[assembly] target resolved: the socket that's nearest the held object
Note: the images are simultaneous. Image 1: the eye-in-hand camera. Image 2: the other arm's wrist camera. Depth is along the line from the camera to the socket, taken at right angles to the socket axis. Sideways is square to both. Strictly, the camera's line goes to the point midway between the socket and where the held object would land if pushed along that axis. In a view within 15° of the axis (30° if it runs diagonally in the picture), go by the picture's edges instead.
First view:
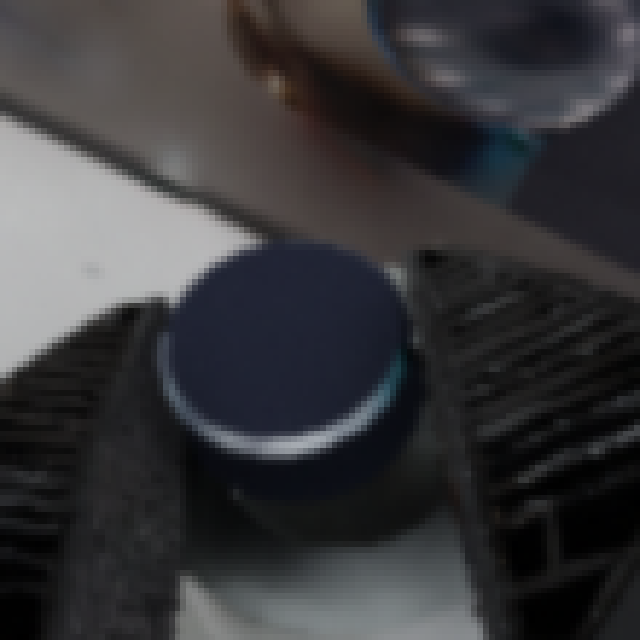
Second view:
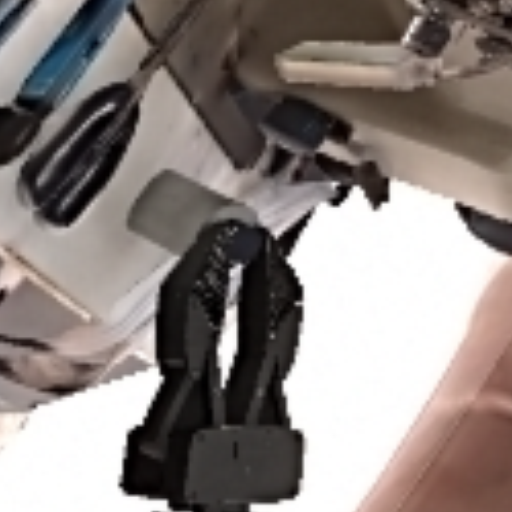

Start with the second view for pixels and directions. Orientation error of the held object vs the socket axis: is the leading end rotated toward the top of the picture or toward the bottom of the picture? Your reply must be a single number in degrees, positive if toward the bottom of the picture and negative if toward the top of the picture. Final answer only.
-0.8
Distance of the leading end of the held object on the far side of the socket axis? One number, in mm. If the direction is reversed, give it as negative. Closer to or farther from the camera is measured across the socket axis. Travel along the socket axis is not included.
-3.7
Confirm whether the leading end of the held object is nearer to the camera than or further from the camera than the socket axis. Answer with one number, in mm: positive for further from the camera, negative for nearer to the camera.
-3.7
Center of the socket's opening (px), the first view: [344, 437]
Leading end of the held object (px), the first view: [302, 400]
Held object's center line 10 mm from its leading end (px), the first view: [286, 352]
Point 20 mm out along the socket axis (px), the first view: [315, 339]
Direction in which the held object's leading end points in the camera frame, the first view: [0.25, 0.51, 0.82]
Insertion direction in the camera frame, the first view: [0.26, 0.53, 0.81]
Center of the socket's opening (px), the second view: [227, 238]
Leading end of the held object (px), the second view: [230, 238]
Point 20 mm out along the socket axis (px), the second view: [248, 248]
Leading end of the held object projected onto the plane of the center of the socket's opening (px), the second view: [224, 235]
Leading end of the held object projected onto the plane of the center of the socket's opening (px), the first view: [311, 429]
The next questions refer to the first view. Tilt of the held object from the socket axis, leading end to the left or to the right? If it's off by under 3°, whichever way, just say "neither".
neither
